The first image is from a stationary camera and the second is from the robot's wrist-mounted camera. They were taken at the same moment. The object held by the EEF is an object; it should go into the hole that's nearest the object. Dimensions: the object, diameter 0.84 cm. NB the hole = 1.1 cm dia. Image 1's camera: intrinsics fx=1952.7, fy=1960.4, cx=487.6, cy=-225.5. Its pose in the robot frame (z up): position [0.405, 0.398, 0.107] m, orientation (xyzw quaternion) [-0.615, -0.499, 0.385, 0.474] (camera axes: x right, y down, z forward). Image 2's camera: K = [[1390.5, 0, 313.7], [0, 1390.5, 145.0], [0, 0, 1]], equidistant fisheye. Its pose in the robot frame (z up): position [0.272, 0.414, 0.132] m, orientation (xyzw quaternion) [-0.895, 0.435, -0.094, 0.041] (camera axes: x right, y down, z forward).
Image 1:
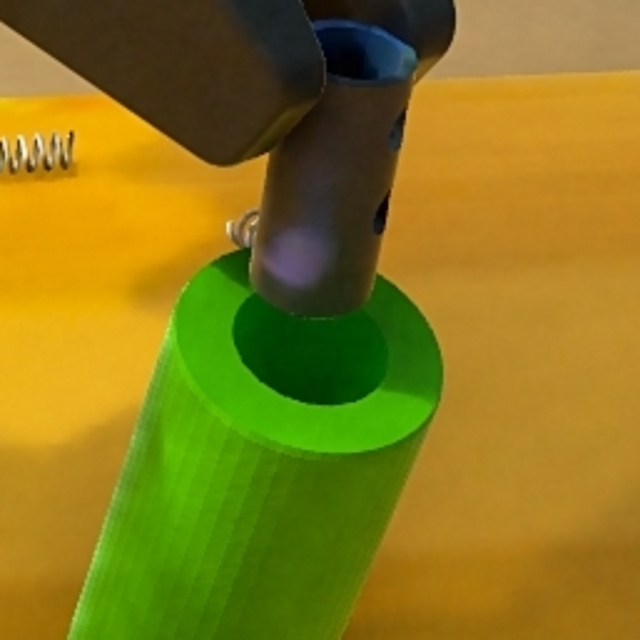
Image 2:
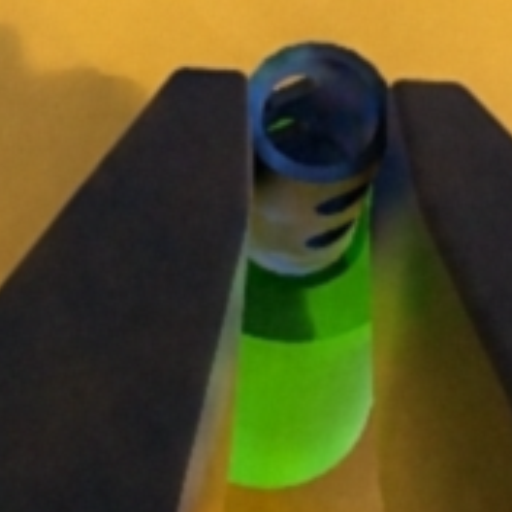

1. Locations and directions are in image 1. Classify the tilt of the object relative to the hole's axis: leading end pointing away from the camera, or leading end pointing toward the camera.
toward
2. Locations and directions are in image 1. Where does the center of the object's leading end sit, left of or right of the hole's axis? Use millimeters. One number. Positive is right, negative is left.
-1
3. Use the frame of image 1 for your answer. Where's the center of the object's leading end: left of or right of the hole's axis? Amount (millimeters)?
left, 1 mm
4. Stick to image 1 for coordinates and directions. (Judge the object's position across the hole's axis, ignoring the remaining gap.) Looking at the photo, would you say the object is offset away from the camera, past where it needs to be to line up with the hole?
Yes
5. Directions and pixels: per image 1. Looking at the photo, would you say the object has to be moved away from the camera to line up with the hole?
No
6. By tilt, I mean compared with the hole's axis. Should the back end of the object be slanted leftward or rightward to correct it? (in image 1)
It should be slanted rightward.
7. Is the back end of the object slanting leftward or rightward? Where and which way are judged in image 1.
It slants leftward.
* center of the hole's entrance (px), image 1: (311, 342)
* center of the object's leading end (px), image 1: (310, 282)
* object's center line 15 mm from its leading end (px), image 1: (345, 92)
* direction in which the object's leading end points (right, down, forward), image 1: [-0.18, 0.92, 0.36]
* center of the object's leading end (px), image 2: (292, 215)
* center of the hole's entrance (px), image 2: (290, 217)
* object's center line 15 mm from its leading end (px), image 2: (313, 131)
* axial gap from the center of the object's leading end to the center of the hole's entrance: 4 mm
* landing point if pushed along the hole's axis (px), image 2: (288, 241)
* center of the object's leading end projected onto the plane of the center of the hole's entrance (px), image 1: (295, 323)
